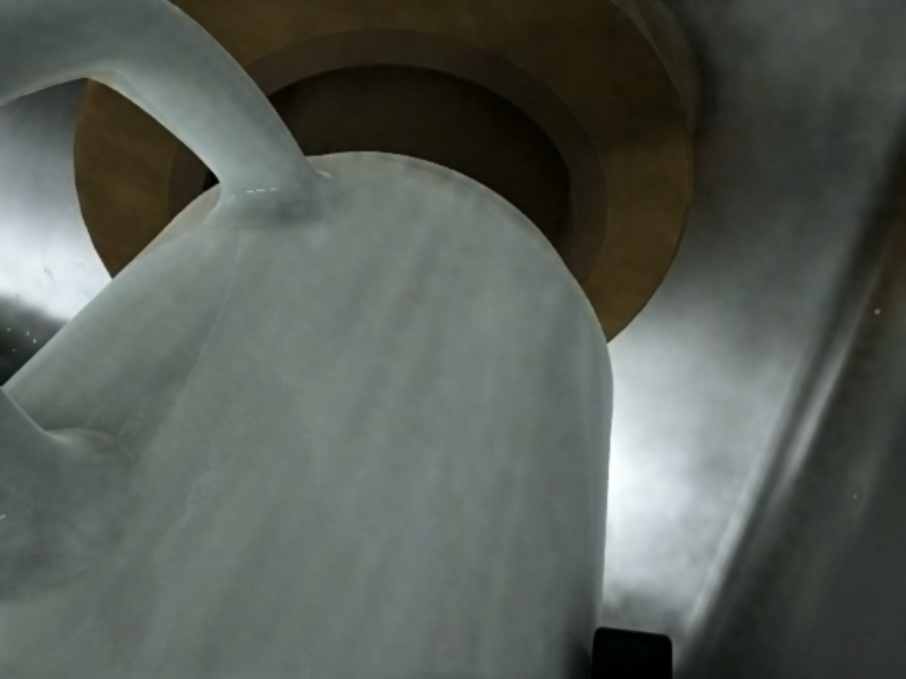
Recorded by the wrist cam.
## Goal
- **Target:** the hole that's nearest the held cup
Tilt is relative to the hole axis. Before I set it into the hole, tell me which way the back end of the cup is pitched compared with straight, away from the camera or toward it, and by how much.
Toward the camera by 6°
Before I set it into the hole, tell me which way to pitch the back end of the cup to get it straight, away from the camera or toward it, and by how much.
Away from the camera by 6°
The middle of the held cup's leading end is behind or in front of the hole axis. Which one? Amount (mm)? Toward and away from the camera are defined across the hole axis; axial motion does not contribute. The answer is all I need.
4.9 mm in front
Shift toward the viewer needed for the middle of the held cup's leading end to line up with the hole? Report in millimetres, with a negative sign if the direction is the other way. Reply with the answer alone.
-4.9
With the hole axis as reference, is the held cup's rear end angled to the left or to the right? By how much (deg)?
15 deg left
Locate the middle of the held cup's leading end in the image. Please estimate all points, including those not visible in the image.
[397, 320]
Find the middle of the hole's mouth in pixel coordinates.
[392, 238]
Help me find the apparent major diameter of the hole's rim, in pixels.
376
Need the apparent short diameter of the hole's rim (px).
294
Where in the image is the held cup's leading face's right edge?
[583, 356]
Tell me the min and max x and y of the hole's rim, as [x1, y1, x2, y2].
[201, 63, 575, 359]
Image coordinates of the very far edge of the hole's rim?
[390, 359]
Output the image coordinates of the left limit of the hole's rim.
[203, 233]
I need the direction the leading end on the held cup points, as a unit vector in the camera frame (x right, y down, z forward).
[0.22, -0.63, 0.74]
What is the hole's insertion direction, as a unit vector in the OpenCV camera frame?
[-0.04, -0.73, 0.68]
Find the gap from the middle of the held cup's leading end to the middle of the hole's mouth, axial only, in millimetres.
28.2
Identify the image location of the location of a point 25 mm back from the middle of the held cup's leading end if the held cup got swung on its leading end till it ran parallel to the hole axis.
[396, 438]
